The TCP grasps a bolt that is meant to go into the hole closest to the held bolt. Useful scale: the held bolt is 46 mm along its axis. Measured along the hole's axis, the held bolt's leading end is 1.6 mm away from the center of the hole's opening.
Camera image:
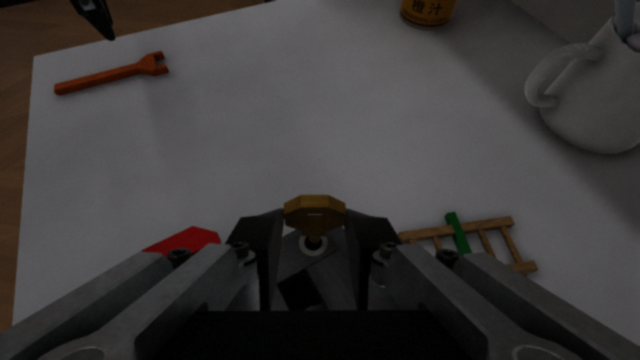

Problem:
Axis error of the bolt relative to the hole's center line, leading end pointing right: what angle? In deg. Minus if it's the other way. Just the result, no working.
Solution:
-1
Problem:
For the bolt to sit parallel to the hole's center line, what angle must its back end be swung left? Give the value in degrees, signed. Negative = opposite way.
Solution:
1
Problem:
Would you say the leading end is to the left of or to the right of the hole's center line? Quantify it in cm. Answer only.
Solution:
right, 0.08 cm
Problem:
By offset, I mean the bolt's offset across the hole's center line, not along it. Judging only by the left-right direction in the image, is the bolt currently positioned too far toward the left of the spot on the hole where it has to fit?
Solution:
No
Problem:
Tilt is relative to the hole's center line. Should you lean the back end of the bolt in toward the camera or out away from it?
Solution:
away
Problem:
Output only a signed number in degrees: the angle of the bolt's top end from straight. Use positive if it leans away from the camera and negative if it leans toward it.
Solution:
-3
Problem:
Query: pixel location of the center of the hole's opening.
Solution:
x=313, y=242
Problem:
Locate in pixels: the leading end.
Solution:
x=314, y=240
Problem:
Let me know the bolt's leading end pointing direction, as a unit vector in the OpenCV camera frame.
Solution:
[-0.01, 0.50, 0.86]
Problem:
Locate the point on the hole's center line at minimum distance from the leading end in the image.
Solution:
x=313, y=241
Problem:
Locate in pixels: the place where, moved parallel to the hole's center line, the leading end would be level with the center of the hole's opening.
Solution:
x=314, y=241
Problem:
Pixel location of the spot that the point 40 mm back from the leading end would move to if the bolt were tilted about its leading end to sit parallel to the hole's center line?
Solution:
x=312, y=202
